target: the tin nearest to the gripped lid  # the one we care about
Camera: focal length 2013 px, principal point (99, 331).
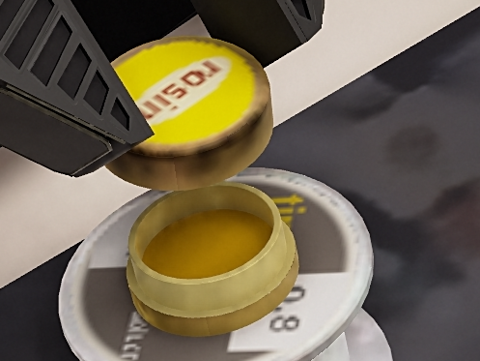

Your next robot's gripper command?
Swing the gripped lid's back end 4° to the left and 5° away from the viewer, pivoting on its bottom. Move the gripped lid 0.0005 m to the left. Then guide it straight on.
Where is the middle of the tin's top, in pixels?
(203, 230)
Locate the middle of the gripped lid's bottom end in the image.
(182, 128)
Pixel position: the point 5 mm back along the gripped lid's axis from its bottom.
(179, 105)
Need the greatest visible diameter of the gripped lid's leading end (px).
181 px
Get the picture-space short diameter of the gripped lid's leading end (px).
120 px
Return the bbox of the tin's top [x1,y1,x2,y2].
[128, 180, 280, 283]
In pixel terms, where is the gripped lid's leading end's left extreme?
(93, 144)
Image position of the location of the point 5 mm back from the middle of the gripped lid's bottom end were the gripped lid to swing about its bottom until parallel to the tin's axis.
(177, 104)
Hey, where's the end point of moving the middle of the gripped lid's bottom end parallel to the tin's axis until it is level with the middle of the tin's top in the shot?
(206, 228)
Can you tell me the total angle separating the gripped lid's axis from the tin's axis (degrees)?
6°
